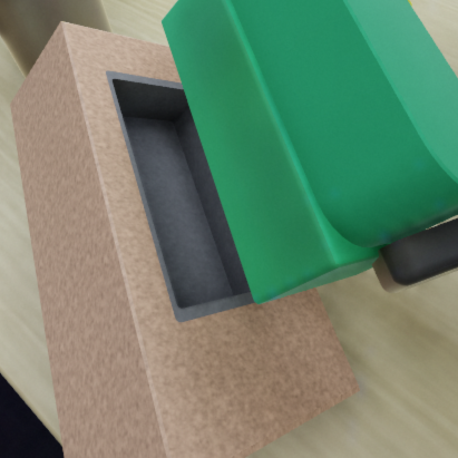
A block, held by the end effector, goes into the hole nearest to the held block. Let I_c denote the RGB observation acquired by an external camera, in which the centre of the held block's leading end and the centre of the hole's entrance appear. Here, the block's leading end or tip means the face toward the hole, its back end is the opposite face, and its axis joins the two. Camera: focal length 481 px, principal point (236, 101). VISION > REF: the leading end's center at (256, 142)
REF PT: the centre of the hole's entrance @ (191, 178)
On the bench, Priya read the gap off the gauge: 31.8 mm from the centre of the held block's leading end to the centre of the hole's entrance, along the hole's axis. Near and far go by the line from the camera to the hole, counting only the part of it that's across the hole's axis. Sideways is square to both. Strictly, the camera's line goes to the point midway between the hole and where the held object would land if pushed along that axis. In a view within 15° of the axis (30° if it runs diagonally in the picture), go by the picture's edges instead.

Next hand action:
Tilt the block's back end 2° up in the image and 4° away from the camera, pivoting on its leading end. Move the block 3.8 mm up in the image and 11.9 mm away from the camera. Then slide it straight in.

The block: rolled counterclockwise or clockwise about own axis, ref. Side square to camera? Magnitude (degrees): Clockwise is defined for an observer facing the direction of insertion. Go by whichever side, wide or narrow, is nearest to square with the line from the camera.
Clockwise, 26°

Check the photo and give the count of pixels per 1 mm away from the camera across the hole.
2.5

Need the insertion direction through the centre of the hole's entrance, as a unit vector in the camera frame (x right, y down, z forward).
[-0.61, 0.59, 0.53]

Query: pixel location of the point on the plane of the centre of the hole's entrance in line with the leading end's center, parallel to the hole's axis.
(176, 210)
